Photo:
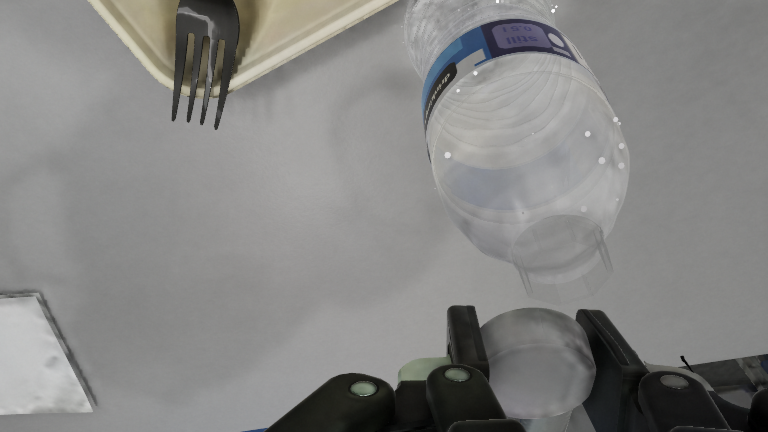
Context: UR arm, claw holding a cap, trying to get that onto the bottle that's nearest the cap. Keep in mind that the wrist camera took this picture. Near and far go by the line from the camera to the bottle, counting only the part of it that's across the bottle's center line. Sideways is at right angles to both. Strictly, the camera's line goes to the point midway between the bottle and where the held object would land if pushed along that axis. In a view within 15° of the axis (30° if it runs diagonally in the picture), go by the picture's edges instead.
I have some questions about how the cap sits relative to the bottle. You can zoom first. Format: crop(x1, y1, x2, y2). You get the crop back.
crop(350, 122, 660, 432)
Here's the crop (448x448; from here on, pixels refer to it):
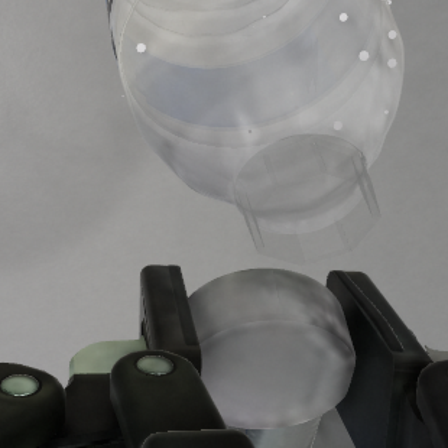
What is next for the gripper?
Swing the cap's tail end 2.9° to the right, pivoting on its leading end. Shift the cap 14.7 mm to the right and 9.2 mm nearer to the camera. Then push it straight on.
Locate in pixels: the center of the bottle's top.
[313, 218]
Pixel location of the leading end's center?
[257, 323]
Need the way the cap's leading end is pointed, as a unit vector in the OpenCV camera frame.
[0.04, -0.61, 0.79]
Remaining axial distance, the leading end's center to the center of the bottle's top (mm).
12.3 mm
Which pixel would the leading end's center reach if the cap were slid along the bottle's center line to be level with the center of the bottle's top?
[243, 272]
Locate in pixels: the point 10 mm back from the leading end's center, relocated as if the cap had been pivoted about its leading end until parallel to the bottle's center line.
[268, 370]
